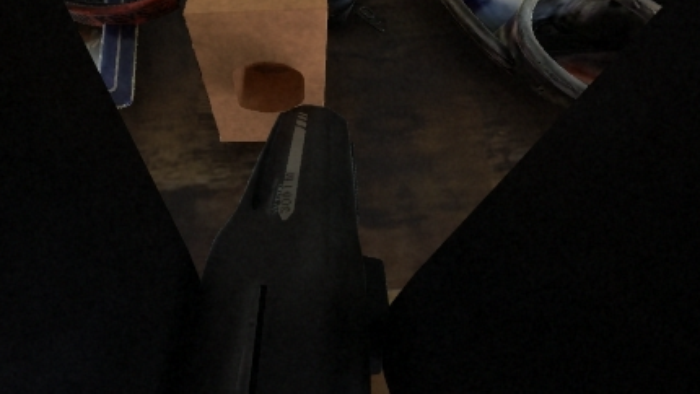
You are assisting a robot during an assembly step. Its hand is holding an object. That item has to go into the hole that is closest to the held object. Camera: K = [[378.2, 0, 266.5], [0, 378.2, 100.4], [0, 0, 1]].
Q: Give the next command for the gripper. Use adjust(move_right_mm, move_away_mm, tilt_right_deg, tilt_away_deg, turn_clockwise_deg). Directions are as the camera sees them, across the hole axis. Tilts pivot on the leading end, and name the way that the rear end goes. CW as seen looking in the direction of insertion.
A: adjust(-17.2, 1.4, 6, 21, 0)
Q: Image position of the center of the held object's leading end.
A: [310, 135]
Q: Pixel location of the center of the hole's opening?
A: [267, 89]
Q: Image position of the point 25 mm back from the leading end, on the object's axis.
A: [305, 178]
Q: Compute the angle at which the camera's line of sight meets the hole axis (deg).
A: 47
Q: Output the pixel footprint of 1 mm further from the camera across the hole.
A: 1.6
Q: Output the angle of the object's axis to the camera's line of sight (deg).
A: 33
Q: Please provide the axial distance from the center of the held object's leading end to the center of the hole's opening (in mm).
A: 24.6
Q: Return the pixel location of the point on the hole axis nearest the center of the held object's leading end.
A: [264, 136]
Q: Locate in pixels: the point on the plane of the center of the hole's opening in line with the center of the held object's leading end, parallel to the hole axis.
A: [308, 87]
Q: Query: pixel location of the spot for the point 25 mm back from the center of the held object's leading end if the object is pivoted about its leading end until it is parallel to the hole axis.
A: [313, 196]
